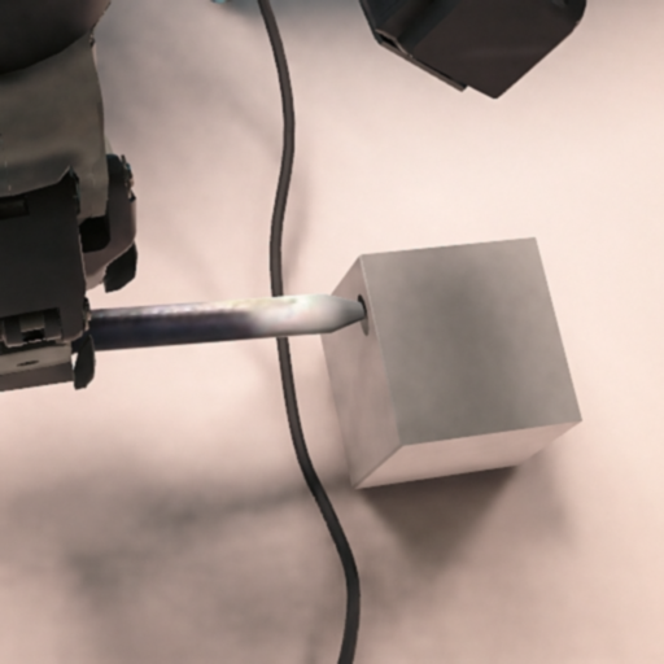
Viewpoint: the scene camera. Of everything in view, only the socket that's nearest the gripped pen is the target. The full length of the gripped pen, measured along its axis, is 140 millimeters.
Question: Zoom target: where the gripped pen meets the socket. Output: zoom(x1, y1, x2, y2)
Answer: zoom(220, 210, 440, 430)
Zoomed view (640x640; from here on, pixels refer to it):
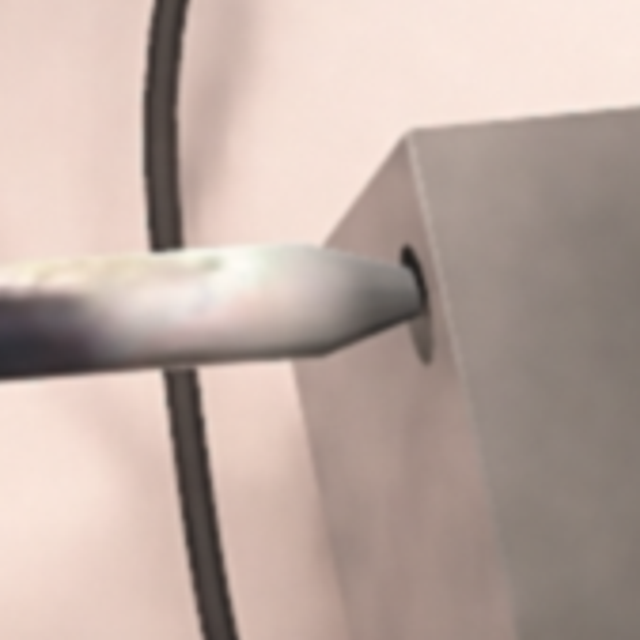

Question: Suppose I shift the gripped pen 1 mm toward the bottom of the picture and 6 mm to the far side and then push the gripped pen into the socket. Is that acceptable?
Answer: No. Tilt the gripped pen's tail end 7° to the far side, pivoting on its leading end. Then make that move, and push it straight in.

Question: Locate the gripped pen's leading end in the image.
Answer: (412, 292)

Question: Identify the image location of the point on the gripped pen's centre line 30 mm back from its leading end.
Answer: (109, 315)

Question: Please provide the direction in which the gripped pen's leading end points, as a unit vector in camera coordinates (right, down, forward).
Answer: [0.91, -0.07, 0.42]

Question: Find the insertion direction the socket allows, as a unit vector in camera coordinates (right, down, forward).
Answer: [0.95, -0.11, 0.31]

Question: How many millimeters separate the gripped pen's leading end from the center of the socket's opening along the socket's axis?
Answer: 2 mm

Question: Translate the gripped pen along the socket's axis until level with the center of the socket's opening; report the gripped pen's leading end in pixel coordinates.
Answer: (437, 289)

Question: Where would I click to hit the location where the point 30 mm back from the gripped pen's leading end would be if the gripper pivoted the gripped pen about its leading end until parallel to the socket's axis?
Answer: (97, 327)
